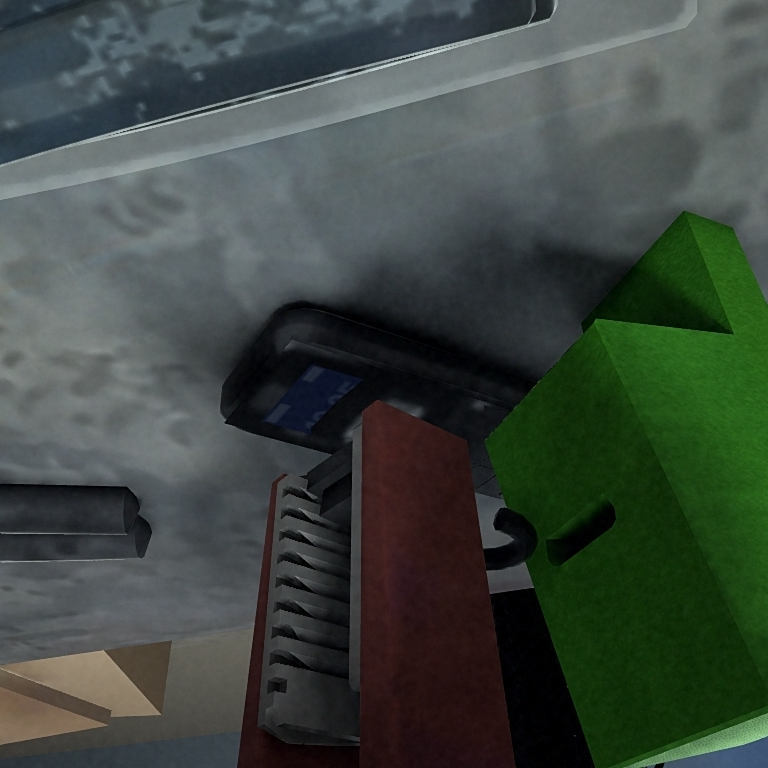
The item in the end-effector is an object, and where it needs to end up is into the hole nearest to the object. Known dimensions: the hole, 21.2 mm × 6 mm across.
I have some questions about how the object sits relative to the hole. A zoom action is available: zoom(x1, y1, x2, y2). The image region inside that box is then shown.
zoom(220, 318, 670, 768)
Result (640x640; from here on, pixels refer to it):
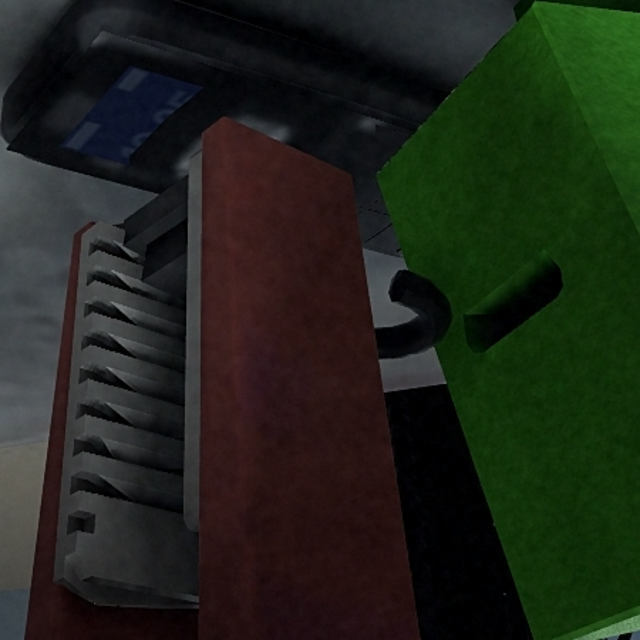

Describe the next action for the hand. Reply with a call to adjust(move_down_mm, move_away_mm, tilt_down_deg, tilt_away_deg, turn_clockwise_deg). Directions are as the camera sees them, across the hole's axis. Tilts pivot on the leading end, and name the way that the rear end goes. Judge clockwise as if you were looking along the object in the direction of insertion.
adjust(-4.3, -8.5, 22, 7, -4)

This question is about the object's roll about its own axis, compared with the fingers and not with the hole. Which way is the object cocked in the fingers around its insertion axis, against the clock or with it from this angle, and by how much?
With the clock, 2°

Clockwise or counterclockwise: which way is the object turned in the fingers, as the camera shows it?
clockwise

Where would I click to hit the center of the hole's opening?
[509, 304]

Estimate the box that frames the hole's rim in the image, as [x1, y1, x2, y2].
[463, 251, 562, 353]

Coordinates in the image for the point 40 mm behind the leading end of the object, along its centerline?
[185, 222]

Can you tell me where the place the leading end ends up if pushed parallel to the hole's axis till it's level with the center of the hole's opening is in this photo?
[471, 339]
